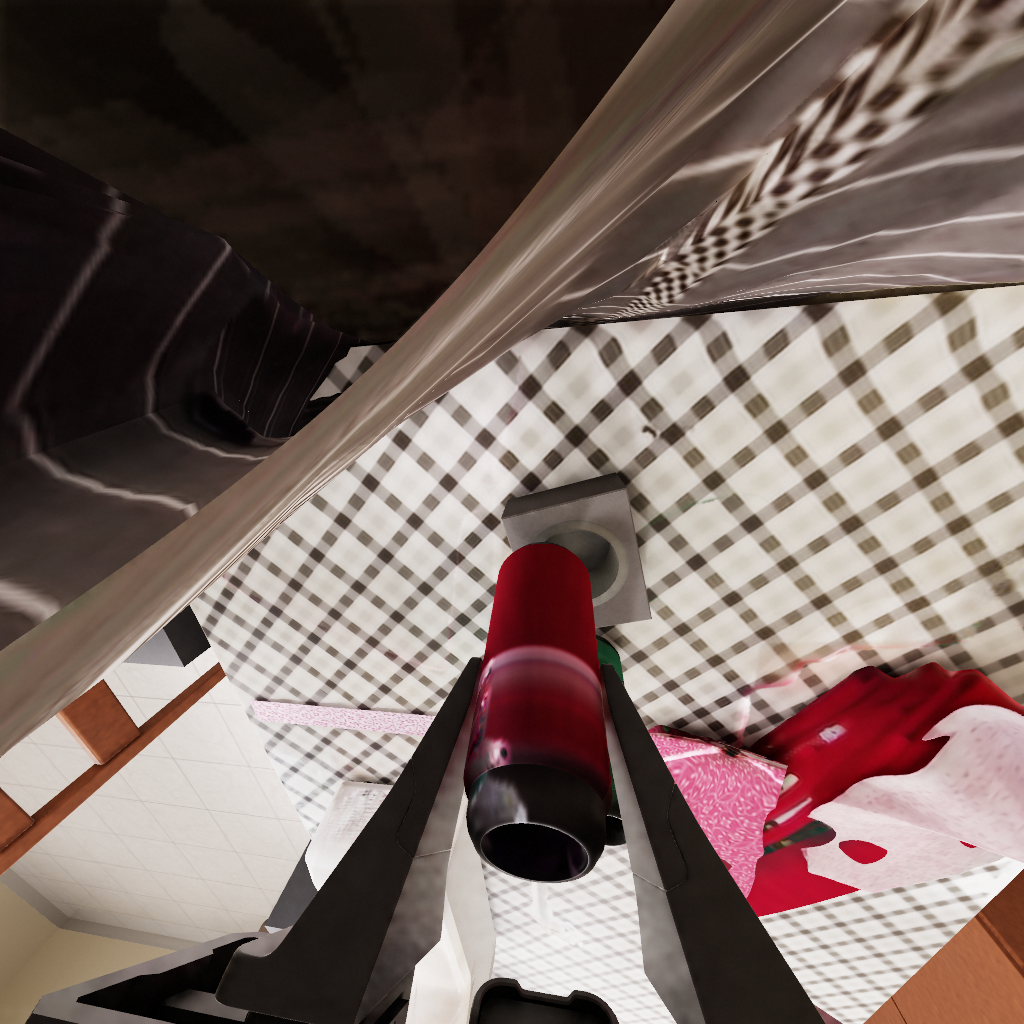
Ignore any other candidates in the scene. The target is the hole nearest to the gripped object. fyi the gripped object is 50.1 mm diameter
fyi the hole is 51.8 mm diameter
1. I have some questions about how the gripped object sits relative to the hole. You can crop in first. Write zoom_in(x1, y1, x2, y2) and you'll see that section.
zoom_in(250, 450, 790, 990)
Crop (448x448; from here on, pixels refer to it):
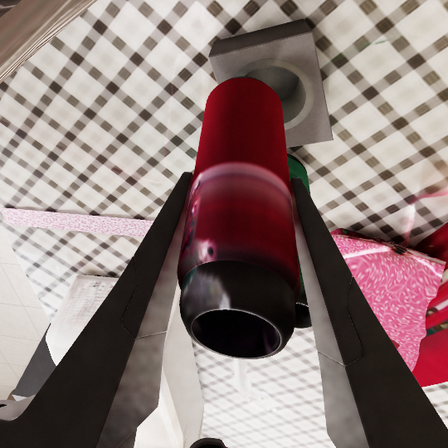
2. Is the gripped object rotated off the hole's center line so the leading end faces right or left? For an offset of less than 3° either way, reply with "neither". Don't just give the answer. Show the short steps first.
Leading end at (243, 104)
50 mm back along its center line: (241, 160)
If it were straight, that would be at (241, 159)
The difference has a component of 0.2 px right
At about 1.98 px/mm, that's 0.2 / 1.98 = 0.1 mm
Its tail end leans asin(0.1 / 50) = 0° that way
Final answer: neither
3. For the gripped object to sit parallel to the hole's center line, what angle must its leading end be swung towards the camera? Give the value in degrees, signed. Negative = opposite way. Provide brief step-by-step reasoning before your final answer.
Leading end at (243, 104)
50 mm back along its center line: (241, 160)
If it were straight, that would be at (241, 159)
The difference has a component of 0.8 px farther from the camera
At about 1.55 px/mm, that's 0.8 / 1.55 = 0.5 mm
Its tail end leans asin(0.5 / 50) = 1° that way, so its leading end points closer to the camera
Final answer: -1
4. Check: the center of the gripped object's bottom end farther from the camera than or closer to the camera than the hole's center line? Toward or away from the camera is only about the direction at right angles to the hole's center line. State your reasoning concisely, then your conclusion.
Leading end at (243, 104), hole at (270, 97)
Gap along the axis ≈ 19.7 mm
Pushed straight in, it lands at (244, 90)
Its miss has a component of 7.6 px closer to the camera
Scale that way ≈ 1.16 px/mm
Offset = 7.6 / 1.16 = 6.6 mm
Final answer: closer
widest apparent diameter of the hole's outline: 70 px
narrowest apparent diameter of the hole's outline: 60 px
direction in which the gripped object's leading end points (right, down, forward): [0.11, -0.37, 0.92]
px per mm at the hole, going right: 1.4
